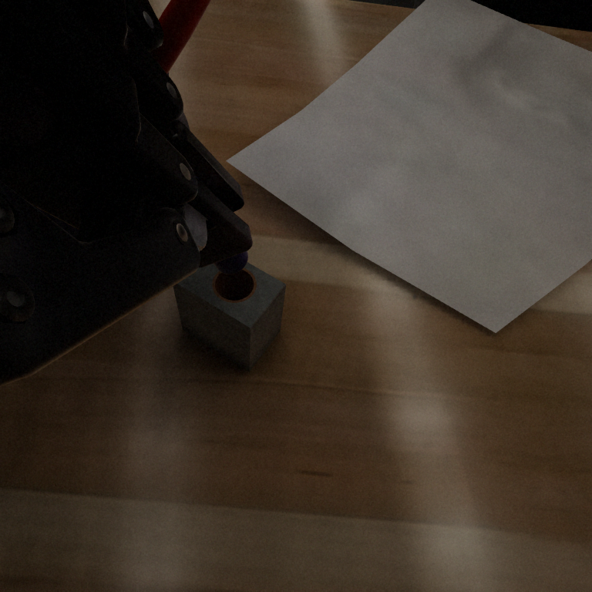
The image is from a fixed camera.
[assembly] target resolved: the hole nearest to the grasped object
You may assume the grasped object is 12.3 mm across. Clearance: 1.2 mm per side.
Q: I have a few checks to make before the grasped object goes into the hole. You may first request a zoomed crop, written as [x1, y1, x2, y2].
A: [180, 230, 280, 330]
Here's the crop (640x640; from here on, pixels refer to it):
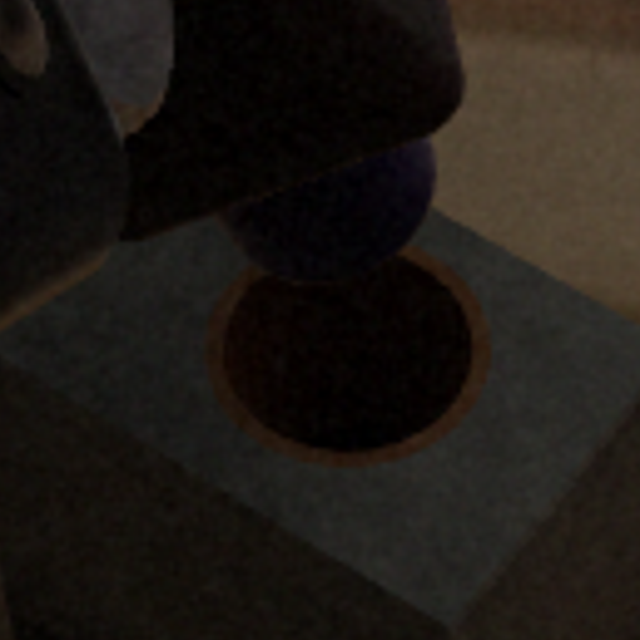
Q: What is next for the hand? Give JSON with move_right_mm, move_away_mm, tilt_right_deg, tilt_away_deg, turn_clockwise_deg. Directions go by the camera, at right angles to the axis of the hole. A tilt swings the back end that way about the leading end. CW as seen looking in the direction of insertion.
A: {"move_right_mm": 0.6, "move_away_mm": -0.1, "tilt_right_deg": 17, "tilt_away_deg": 10, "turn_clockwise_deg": 0}
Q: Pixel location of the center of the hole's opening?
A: (348, 347)
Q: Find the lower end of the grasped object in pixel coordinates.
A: (333, 188)
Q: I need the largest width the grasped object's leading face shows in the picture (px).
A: 222
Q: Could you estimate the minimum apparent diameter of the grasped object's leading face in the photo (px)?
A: 188
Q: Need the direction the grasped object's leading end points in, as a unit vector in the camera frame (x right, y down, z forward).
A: [0.19, 0.36, 0.91]
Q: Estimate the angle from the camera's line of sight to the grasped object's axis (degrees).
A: 32
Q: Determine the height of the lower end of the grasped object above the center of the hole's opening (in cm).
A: 1.58
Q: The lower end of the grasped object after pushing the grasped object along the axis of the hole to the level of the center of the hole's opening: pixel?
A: (338, 346)
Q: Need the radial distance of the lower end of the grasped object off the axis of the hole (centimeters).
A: 0.06
